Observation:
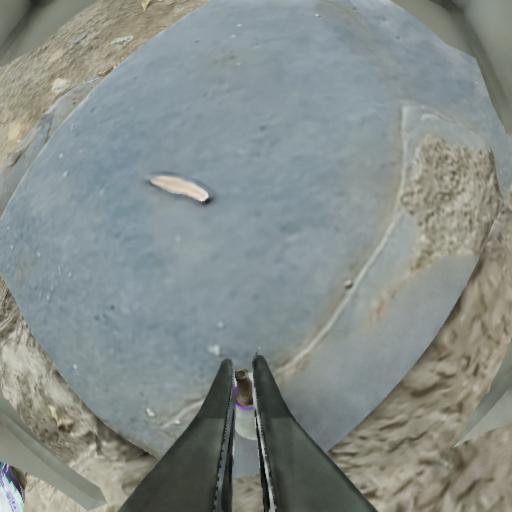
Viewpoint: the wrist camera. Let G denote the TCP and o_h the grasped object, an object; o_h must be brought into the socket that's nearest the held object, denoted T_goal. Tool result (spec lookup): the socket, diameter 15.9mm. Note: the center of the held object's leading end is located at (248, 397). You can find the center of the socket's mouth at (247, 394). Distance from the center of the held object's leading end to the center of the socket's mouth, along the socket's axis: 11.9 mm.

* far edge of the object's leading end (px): (245, 388)
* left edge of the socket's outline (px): (232, 398)
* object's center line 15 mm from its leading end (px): (243, 382)
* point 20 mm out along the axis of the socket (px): (241, 374)
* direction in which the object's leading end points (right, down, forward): [0.10, 0.84, 0.53]
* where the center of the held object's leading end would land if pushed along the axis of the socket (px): (251, 408)
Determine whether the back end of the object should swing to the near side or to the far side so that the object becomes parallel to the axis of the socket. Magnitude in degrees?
0 degrees
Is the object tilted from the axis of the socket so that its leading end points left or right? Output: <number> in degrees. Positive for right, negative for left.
0
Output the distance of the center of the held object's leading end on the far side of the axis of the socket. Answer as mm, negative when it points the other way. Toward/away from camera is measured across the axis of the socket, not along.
-8.3
